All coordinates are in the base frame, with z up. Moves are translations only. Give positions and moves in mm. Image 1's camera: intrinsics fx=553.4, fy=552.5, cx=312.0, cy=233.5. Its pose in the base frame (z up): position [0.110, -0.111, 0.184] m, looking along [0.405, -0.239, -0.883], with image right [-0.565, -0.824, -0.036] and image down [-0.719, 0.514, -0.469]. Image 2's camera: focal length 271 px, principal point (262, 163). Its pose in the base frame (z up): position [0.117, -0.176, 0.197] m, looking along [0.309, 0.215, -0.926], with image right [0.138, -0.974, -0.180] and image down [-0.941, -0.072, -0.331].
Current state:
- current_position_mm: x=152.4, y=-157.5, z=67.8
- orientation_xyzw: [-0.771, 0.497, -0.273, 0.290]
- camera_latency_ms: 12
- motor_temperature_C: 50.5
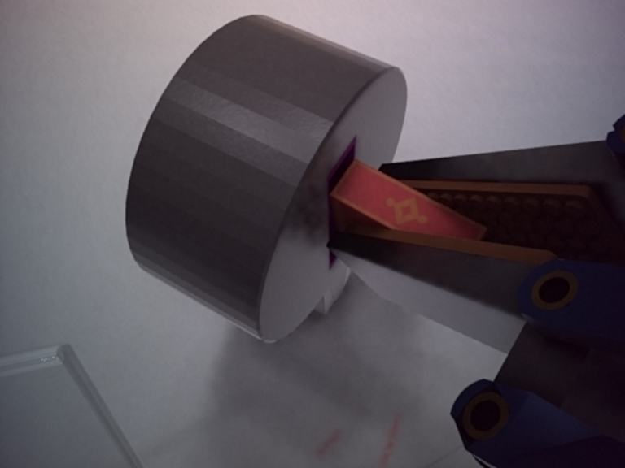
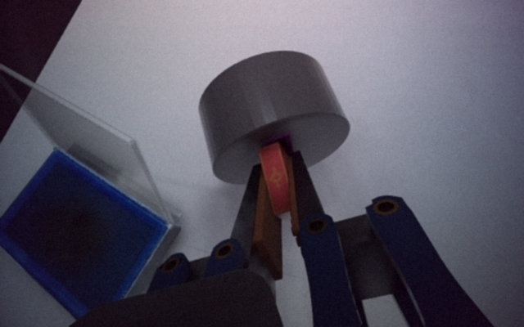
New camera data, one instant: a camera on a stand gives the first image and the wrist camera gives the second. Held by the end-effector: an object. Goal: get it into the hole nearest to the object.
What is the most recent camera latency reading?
12 ms
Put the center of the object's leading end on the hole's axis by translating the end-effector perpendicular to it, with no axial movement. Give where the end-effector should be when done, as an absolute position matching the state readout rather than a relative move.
x=153.3, y=-159.4, z=63.9
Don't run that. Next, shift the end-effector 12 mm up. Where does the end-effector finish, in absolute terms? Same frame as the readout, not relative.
x=152.4, y=-157.5, z=79.8
